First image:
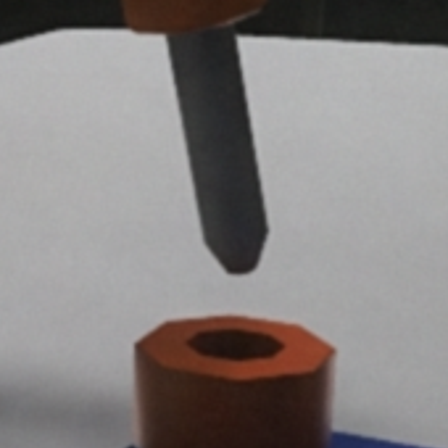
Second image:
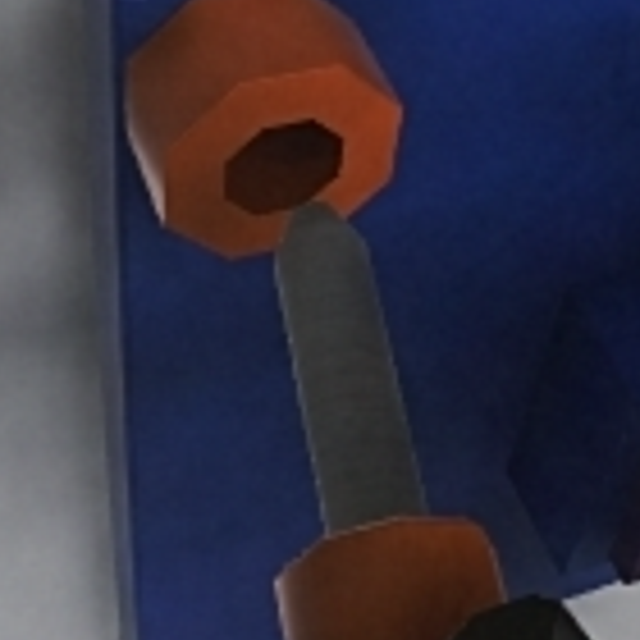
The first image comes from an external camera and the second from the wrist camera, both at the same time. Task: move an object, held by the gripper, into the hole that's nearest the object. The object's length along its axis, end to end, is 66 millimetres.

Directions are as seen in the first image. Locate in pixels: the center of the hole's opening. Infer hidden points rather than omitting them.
(235, 344)
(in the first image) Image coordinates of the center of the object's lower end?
(242, 270)
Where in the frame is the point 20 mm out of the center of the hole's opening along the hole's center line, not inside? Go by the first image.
(243, 160)
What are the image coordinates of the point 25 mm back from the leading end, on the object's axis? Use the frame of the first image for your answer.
(202, 43)
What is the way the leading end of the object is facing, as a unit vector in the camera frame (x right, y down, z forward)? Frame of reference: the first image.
[0.20, 0.92, 0.35]
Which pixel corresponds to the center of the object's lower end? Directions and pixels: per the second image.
(311, 211)
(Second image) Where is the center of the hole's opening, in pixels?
(283, 168)
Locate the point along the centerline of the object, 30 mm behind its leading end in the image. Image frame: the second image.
(390, 586)
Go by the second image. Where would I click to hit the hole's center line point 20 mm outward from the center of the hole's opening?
(375, 358)
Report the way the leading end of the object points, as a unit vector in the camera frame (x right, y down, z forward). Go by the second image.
[-0.19, -0.83, 0.52]
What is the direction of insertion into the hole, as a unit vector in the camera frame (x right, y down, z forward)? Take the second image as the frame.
[-0.36, -0.71, 0.60]
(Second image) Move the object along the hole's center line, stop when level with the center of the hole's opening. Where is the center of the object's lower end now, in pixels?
(279, 144)
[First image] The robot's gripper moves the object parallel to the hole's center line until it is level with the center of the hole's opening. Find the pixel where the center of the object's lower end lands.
(239, 336)
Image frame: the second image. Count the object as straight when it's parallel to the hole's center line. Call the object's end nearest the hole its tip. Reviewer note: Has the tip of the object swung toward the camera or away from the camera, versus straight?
The tip has swung 5° toward the camera.
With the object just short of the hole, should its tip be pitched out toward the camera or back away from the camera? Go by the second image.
Back away from the camera
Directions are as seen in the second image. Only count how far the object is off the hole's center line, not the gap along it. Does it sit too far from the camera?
No.
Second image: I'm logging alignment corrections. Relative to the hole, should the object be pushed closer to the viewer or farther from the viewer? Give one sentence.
It should be pushed farther from the viewer.
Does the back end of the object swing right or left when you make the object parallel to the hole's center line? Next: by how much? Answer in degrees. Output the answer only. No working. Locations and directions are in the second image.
Right, 12°
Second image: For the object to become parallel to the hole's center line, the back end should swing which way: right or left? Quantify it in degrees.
Right, 12°
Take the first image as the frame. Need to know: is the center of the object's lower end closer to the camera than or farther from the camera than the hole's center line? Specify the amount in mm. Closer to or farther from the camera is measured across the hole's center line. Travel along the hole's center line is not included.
Farther, 2.9 mm
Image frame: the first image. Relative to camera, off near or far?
Far
